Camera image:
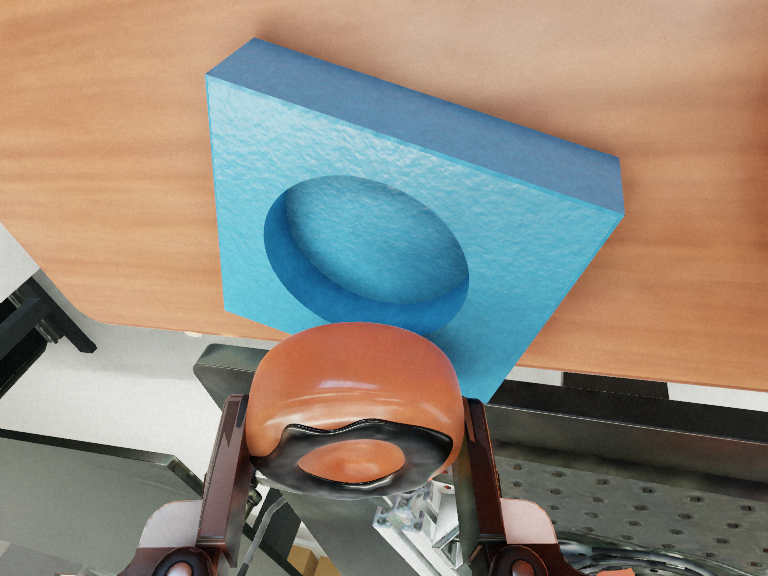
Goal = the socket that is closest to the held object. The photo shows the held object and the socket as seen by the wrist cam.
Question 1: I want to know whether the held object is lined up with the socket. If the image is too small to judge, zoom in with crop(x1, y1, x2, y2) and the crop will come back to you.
crop(150, 60, 620, 530)
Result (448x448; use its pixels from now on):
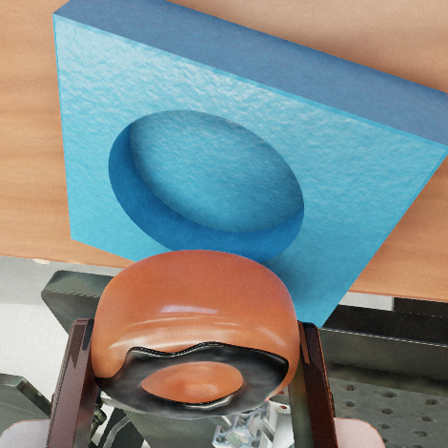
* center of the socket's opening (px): (202, 198)
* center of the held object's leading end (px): (197, 306)
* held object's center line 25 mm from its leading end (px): (196, 382)
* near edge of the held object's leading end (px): (221, 247)
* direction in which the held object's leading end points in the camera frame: [-0.03, -0.72, 0.70]
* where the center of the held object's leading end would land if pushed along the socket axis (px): (215, 259)
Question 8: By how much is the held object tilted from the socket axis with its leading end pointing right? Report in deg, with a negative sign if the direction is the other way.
-17
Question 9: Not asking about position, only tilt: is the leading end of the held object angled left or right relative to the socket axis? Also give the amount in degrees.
left, 17°
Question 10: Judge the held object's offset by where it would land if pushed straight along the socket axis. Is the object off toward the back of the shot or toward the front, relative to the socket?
Toward the back
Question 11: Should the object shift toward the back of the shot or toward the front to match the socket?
Toward the front
